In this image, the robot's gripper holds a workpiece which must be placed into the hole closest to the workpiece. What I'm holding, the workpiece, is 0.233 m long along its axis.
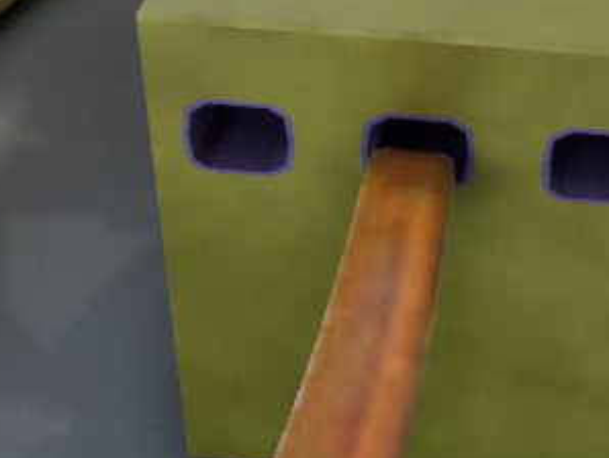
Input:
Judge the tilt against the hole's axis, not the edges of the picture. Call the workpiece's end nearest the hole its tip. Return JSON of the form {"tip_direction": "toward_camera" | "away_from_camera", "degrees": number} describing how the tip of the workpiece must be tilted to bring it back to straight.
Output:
{"tip_direction": "toward_camera", "degrees": 7}

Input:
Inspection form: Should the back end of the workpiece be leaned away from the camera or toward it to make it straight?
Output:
The back end should be leaned 7° away from the camera.

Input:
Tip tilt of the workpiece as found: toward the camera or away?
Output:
As found, the tip is tilted 7° away from the camera.

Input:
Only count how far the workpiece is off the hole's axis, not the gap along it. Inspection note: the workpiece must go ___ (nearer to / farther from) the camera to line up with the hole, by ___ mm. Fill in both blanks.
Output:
Nearer to, 2 mm

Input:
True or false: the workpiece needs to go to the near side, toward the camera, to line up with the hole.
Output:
True
